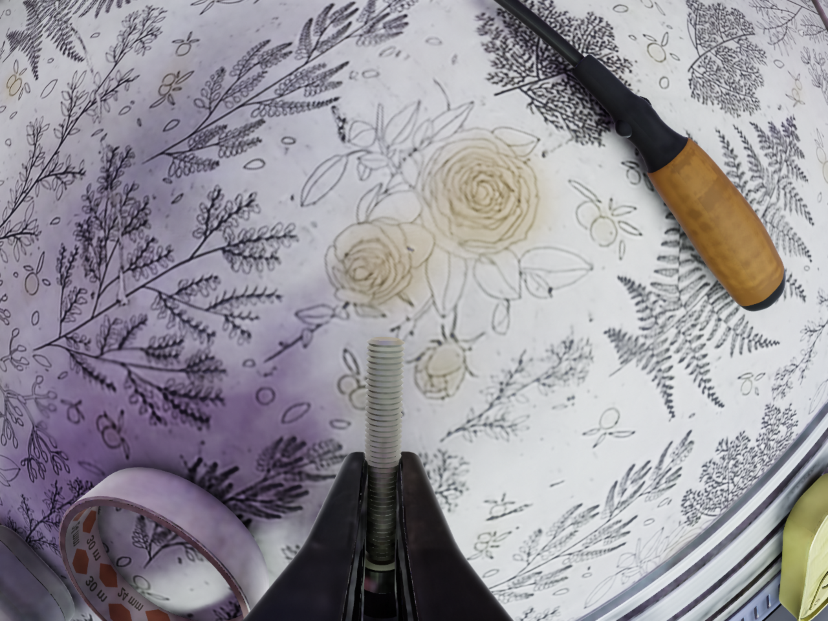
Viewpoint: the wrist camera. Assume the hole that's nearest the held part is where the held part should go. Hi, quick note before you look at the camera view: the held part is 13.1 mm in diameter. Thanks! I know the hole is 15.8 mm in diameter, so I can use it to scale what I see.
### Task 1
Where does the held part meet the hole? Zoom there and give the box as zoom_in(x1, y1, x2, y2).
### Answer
zoom_in(210, 331, 500, 621)
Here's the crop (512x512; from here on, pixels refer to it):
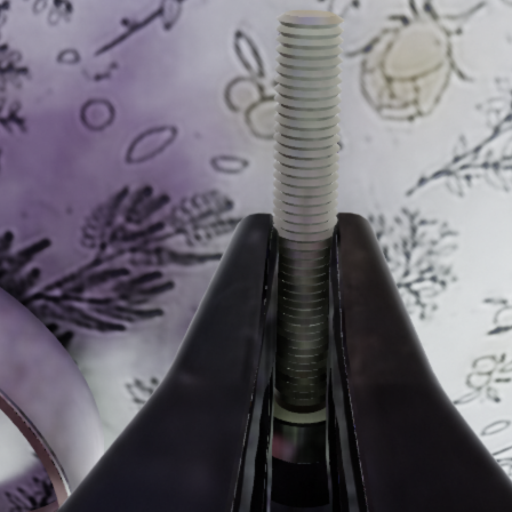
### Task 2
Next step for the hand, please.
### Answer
It's lined up and straight, so guide it straight in.
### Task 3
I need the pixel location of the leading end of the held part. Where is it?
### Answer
(302, 438)
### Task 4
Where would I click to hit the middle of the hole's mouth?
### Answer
(303, 472)
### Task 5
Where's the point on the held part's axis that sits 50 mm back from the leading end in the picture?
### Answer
(307, 118)
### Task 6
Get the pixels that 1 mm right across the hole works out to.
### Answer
6.7
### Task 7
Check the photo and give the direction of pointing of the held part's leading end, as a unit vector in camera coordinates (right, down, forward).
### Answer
[-0.04, 1.00, 0.08]
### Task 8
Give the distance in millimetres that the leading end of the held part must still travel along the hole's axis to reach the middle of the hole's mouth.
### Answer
7 mm
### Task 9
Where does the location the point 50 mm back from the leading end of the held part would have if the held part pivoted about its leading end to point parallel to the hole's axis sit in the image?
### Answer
(306, 119)
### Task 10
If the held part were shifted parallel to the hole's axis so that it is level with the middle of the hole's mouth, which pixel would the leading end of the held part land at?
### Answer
(302, 470)
